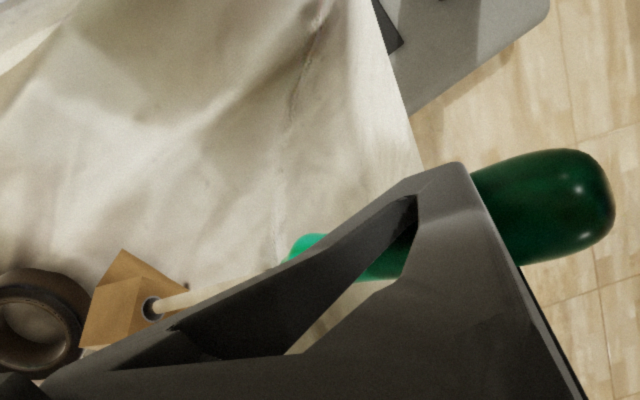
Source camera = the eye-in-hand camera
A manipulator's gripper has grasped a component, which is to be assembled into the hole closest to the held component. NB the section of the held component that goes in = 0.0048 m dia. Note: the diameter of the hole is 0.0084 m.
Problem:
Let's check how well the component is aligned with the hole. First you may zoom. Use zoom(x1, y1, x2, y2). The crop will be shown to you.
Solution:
zoom(100, 250, 220, 370)
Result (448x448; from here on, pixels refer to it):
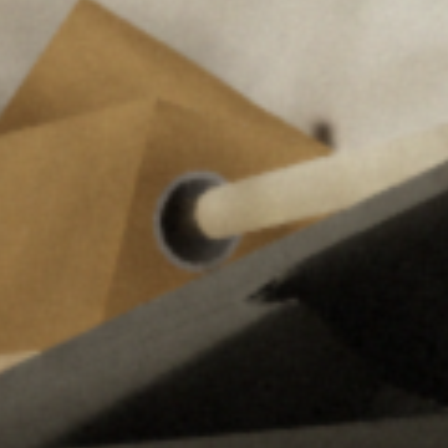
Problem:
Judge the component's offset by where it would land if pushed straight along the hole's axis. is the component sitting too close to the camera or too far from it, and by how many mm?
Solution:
too close to the camera, 3.4 mm
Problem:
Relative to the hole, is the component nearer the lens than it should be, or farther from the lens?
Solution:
Nearer
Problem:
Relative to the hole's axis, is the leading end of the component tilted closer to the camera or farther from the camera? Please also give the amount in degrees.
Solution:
0 degrees
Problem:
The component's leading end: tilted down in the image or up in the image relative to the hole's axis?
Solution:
Down
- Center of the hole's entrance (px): (199, 220)
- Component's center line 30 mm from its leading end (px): (366, 174)
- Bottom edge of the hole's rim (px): (204, 263)
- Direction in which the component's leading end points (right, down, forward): [-0.76, 0.28, 0.59]
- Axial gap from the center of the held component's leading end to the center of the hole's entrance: 1.8 mm
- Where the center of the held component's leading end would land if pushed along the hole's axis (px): (168, 225)
